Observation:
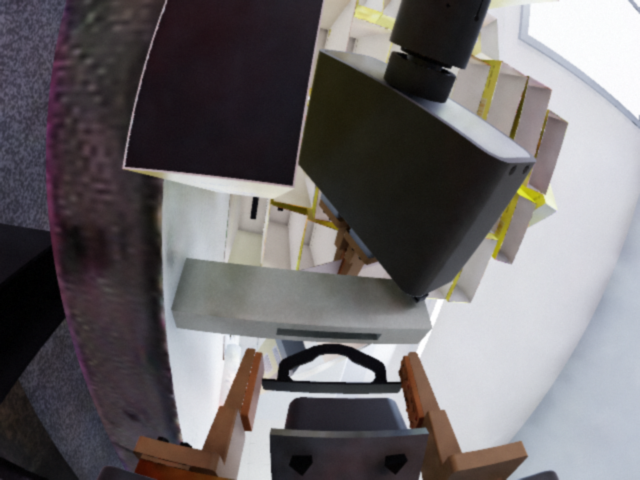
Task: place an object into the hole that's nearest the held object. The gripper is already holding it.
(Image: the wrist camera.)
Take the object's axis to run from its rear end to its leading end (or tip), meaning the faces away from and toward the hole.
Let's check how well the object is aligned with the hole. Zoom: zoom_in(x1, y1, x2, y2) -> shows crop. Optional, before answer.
zoom_in(230, 270, 420, 460)
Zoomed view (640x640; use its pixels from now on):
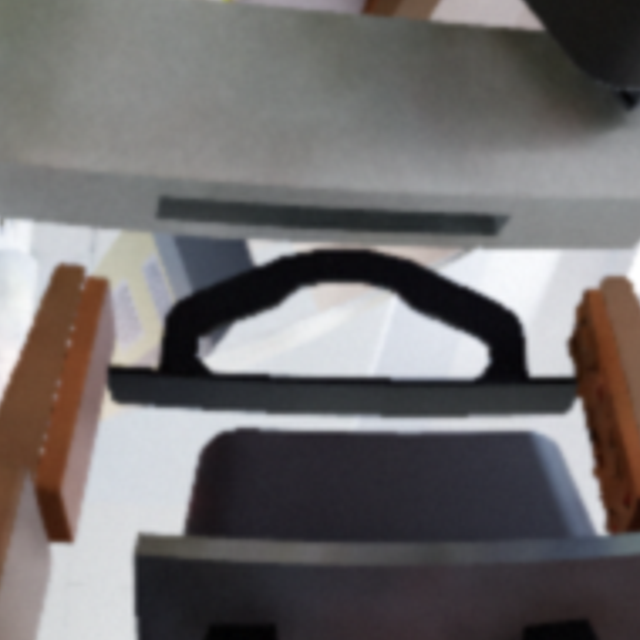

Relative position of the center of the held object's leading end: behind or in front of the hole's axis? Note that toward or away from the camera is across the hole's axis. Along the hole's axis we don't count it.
in front

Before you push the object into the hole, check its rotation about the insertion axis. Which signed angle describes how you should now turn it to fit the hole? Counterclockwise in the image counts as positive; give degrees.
-11°

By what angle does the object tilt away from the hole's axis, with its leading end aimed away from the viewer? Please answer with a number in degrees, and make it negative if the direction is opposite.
8

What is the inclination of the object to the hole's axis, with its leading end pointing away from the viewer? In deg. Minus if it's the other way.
8

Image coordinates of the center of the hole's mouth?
[337, 219]

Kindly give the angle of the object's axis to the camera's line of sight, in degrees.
56°

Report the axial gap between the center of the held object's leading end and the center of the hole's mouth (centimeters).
0.87 cm

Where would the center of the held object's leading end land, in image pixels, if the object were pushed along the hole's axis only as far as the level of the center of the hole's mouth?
[341, 200]

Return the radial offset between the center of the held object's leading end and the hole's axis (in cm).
0.61 cm
